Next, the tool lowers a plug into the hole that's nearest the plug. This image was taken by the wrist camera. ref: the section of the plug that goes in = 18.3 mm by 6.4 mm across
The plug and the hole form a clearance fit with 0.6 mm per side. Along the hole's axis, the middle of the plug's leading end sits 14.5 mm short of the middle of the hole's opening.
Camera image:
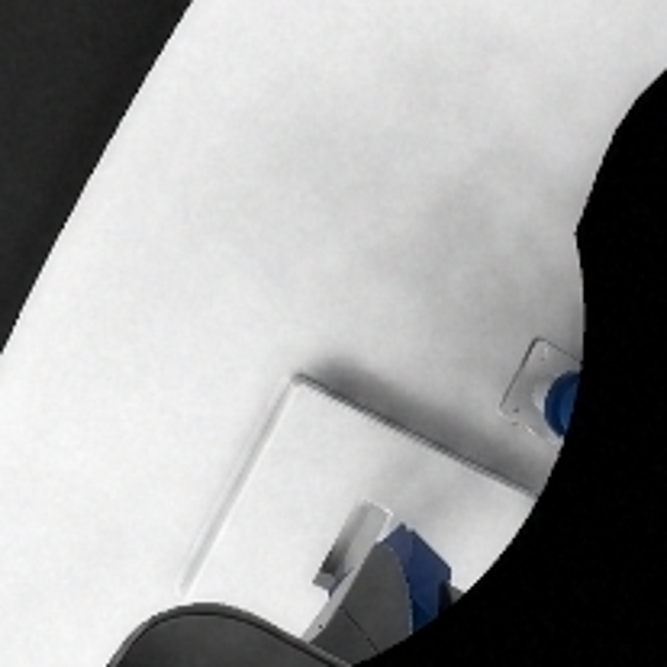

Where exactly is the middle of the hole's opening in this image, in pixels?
(352, 548)
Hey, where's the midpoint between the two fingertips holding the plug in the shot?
(392, 586)
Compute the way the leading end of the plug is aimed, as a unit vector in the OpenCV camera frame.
[-0.14, -0.12, 0.98]
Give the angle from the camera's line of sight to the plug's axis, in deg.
23
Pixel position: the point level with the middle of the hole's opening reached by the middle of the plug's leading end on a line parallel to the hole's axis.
(356, 538)
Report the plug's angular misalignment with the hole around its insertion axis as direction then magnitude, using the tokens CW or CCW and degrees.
CW 18
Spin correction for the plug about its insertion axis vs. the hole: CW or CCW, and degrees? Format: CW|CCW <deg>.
CCW 18
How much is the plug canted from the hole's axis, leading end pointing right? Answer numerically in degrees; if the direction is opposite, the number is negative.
8
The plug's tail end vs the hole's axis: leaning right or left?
left
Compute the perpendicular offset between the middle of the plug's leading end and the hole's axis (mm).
2.1
